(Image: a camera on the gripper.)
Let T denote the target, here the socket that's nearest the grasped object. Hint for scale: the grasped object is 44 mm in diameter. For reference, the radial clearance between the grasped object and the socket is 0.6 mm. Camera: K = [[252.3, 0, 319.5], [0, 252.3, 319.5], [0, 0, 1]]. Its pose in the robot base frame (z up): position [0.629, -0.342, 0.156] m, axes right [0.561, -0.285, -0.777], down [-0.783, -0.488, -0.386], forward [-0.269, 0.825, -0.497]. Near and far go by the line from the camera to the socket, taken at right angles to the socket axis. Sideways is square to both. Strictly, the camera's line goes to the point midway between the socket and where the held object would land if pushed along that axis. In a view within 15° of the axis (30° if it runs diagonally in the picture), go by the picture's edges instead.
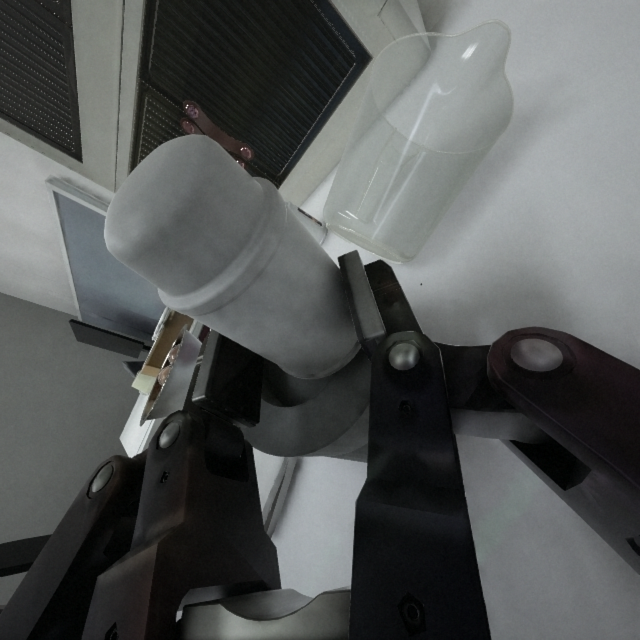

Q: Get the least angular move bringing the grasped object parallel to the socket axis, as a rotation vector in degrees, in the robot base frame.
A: [-1, 0, 0]

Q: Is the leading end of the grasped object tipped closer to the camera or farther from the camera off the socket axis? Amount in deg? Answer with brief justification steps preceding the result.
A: If it were straight, the grasped object would be seen about 38° from end-on
It's seen about 37° from end-on
Its rear end leans 38 - 37 = 1° closer to the camera, so its leading end points farther from the camera
Answer: Farther, 1 deg

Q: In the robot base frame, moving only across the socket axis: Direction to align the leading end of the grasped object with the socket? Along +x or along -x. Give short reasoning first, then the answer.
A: Move down in the image ≈ 14.5 mm, along [-0.93, -0.31, 0.18]
Move farther from the camera ≈ 5.2 mm, along [-0.23, 0.90, 0.38]
x: 14.5 × -0.93 + 5.2 × -0.23 = -14.7 mm
Answer: -x

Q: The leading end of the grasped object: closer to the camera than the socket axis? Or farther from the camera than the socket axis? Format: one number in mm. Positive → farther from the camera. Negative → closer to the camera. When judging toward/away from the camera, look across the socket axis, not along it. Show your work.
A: Leading end at (317, 325), socket at (291, 350)
Gap along the axis ≈ 2.0 mm
Pushed straight in, it lands at (319, 327)
Its miss has a component of 9.9 px closer to the camera
Scale that way ≈ 1.9 px/mm
Offset = 9.9 / 1.9 = 5.2 mm
Answer: -5.2

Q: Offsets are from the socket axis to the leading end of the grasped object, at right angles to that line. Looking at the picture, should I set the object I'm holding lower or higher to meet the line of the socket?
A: lower

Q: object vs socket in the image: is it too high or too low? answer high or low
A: high

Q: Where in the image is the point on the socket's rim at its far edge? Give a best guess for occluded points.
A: (262, 327)

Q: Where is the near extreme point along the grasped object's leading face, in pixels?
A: (360, 352)

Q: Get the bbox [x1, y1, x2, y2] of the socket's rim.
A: [249, 302, 341, 406]

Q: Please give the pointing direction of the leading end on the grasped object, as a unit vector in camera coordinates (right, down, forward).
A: [0.46, 0.40, 0.79]

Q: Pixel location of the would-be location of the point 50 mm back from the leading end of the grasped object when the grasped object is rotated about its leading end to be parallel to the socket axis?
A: (223, 245)
